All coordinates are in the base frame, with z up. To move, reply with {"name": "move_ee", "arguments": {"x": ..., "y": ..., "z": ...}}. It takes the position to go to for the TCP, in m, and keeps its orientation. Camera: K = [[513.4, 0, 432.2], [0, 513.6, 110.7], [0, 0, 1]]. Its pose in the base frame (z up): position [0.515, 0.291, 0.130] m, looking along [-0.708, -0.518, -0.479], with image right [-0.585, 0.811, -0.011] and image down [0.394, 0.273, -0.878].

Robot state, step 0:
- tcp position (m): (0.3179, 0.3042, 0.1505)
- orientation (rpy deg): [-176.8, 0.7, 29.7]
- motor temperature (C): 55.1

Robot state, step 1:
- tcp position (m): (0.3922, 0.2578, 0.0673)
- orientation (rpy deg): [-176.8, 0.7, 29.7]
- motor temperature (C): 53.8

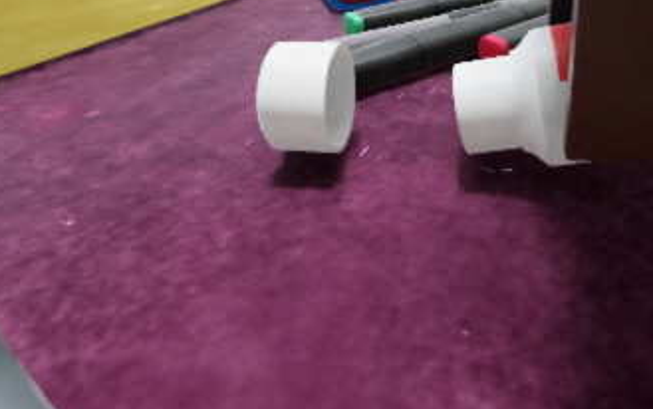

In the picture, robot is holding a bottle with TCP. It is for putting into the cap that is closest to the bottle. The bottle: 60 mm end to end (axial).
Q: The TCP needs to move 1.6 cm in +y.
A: {"name": "move_ee", "arguments": {"x": 0.3922, "y": 0.2738, "z": 0.0673}}

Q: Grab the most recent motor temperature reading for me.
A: 53.8 C

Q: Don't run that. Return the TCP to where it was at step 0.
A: {"name": "move_ee", "arguments": {"x": 0.3179, "y": 0.3042, "z": 0.1505}}
